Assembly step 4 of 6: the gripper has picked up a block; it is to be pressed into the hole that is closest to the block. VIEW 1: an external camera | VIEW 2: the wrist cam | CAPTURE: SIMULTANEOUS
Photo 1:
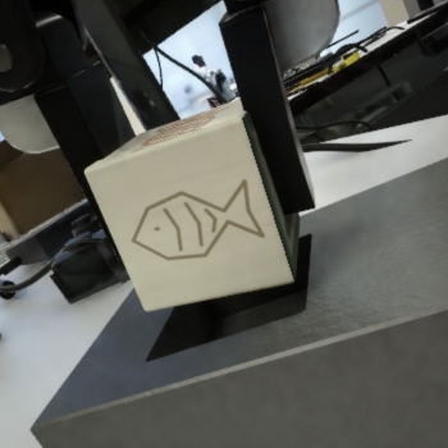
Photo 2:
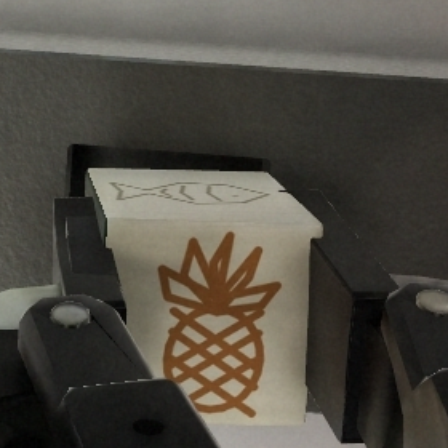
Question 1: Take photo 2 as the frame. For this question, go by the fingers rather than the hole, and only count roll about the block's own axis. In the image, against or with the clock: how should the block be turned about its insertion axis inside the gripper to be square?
against the clock
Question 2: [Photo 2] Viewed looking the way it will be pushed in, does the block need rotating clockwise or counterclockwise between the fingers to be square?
counterclockwise
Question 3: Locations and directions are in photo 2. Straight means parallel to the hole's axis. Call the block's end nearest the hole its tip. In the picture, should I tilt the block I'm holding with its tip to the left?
No
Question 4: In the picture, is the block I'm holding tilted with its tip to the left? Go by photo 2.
Yes
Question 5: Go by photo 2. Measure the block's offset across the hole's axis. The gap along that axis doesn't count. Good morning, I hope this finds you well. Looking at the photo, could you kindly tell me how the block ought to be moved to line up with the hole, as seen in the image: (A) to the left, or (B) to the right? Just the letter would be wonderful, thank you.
A
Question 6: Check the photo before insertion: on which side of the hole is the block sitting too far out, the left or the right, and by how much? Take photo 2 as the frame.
The right, 1.9 mm
